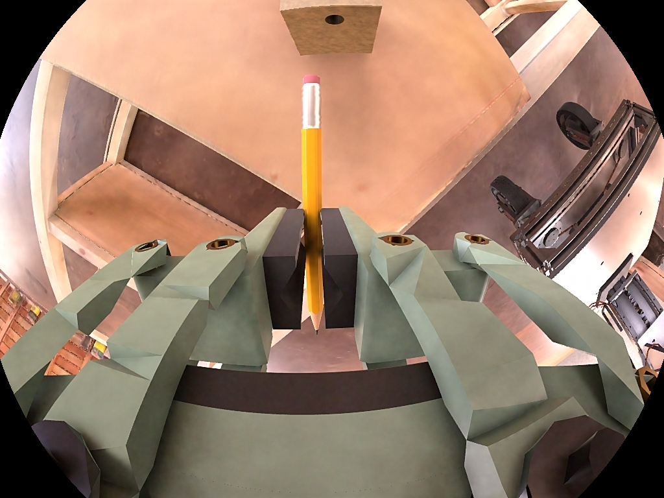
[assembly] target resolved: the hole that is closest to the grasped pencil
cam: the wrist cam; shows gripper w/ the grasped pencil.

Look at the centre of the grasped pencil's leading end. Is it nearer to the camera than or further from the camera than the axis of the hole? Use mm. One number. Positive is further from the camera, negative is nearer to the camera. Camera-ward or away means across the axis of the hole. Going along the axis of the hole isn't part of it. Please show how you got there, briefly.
Leading end at (311, 76), hole at (334, 19)
Gap along the axis ≈ 32.9 mm
Pushed straight in, it lands at (311, 13)
Its miss has a component of 7.2 px nearer to the camera
Scale that way ≈ 1.21 px/mm
Offset = 7.2 / 1.21 = 6.0 mm
So: -6.0
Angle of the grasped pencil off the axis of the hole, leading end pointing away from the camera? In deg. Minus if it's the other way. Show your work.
If it were straight, the grasped pencil would be seen about 67° from end-on
It's seen about 73° from end-on
Its rear end leans 73 - 67 = 6° further from the camera, so its leading end points nearer to the camera
So: -6
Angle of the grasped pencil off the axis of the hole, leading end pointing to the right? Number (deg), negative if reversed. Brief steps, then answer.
Leading end at (311, 76)
50 mm back along its center line: (312, 198)
If it were straight, that would be at (314, 200)
The difference has a component of 2.7 px to the left
At about 2.53 px/mm, that's 2.7 / 2.53 = 1.1 mm
Its rear end leans asin(1.1 / 50) = 1° that way, so its leading end points to the right
So: 1
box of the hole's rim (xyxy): [325, 14, 344, 24]
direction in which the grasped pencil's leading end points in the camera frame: [0.00, -0.91, -0.41]
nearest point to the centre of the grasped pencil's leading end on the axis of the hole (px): (336, 80)
